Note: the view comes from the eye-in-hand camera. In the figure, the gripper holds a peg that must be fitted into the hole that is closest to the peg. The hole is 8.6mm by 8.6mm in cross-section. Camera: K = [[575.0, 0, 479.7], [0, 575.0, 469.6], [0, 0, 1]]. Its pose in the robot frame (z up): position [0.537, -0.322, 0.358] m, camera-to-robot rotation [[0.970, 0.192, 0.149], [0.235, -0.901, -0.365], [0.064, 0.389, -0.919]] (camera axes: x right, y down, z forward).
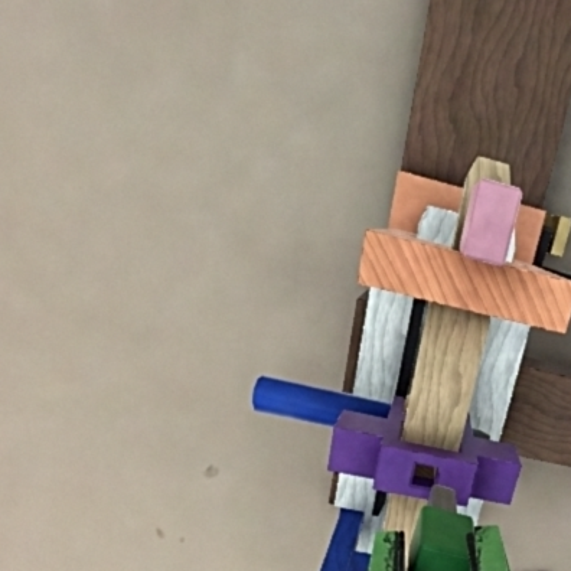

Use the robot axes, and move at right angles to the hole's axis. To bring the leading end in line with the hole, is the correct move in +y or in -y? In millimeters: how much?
2.8 mm -y
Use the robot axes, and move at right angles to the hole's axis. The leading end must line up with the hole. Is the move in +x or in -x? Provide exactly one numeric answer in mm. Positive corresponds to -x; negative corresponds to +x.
5.3
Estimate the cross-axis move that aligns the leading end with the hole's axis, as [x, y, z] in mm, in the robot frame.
[-5.3, -2.8, 0.0]
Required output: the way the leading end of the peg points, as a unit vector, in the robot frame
[0.00, -0.01, -1.00]
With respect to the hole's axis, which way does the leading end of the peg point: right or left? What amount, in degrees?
0 deg
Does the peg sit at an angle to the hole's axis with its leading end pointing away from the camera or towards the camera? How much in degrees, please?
0 deg
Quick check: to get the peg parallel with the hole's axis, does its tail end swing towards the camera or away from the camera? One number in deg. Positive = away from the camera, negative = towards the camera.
0
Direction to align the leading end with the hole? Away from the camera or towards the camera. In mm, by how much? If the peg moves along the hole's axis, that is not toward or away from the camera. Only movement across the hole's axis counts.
1.8 mm away
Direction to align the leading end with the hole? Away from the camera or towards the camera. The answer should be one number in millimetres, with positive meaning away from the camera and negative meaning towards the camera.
1.8
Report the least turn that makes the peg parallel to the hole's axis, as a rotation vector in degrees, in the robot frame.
[0, 0, 0]
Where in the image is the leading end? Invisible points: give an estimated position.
(440, 492)
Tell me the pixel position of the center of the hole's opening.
(424, 477)
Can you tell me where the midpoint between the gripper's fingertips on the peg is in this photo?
(436, 557)
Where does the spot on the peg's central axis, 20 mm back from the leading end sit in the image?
(441, 519)
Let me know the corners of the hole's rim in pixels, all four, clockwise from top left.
(414, 463), (440, 468), (434, 490), (409, 485)
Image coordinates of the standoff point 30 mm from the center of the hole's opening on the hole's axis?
(422, 514)
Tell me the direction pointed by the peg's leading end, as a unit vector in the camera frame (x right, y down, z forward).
[-0.07, -0.38, 0.92]
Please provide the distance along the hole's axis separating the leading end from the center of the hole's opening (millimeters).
16.9
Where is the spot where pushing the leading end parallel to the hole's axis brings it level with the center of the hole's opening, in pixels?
(440, 472)
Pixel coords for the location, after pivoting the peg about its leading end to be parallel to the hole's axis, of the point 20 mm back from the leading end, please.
(441, 520)
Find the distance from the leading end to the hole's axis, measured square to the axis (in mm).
6.0
